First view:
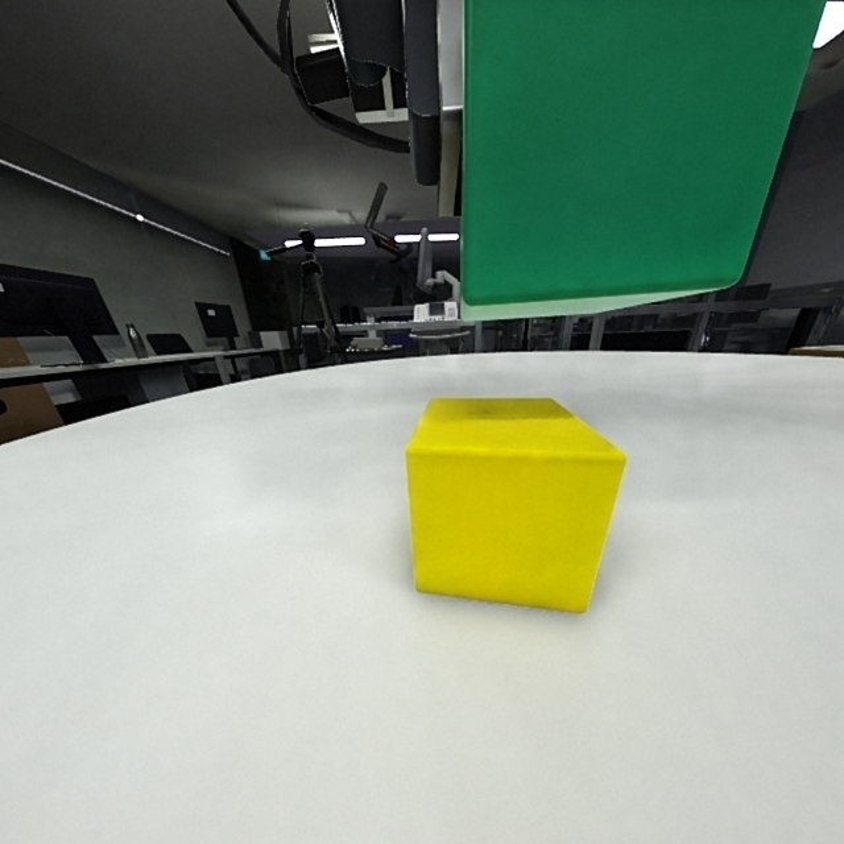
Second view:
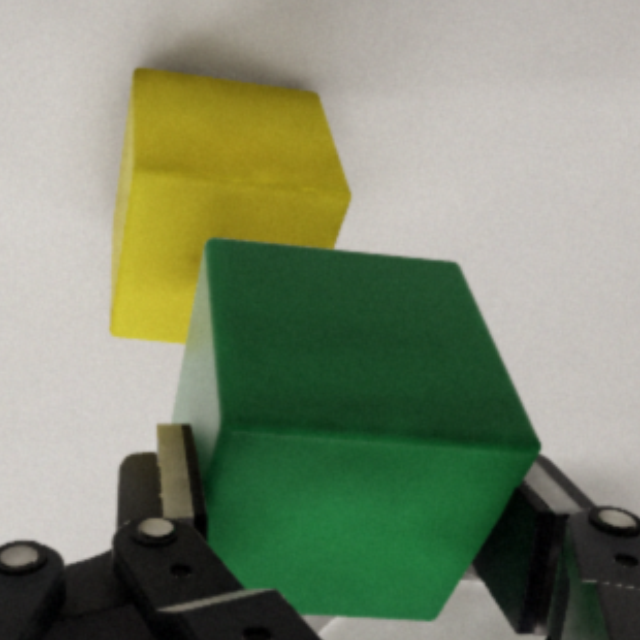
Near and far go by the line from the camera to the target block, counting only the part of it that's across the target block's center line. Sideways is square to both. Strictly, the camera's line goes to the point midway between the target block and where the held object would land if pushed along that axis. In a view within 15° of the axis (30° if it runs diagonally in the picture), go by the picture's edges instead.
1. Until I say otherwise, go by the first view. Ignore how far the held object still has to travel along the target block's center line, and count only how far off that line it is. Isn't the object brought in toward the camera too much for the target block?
No
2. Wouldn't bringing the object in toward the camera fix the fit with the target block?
Yes
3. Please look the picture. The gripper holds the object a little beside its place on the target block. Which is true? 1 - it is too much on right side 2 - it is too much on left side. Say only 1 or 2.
1
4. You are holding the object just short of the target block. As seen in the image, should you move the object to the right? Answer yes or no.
No
